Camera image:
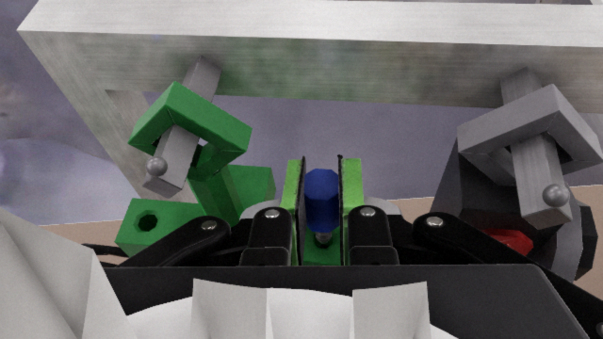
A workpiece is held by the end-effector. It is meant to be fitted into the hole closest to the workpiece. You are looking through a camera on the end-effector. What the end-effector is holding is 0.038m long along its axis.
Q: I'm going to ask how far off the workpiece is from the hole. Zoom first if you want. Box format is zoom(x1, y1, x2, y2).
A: zoom(280, 210, 380, 310)
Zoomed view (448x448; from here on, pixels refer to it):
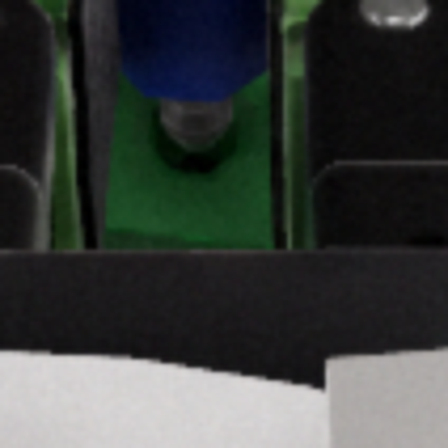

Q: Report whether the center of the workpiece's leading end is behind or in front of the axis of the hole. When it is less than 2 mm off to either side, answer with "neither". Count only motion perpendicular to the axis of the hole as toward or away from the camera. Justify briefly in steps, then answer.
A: Lower end at (197, 137), hole at (193, 124)
Gap along the axis ≈ 3.0 mm
Pushed straight in, it lands at (198, 150)
Its miss has a component of 26.2 px toward the viewer
Scale that way ≈ 9.23 px/mm
Offset = 26.2 / 9.23 = 2.8 mm
Final answer: In front

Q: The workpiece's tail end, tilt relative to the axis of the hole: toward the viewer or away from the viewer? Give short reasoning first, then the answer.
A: If it were straight, the workpiece would be seen about 25° from end-on
It's seen about 34° from end-on
Its tail end leans 34 - 25 = 9° away from the viewer, so its lower end points toward the viewer
Final answer: Away

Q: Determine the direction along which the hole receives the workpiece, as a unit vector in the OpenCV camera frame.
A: [0.07, 0.56, 0.82]

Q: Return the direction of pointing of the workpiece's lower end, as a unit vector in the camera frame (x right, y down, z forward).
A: [0.06, 0.68, 0.73]

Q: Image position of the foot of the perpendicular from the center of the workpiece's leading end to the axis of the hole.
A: (192, 111)

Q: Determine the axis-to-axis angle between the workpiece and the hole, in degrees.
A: 9
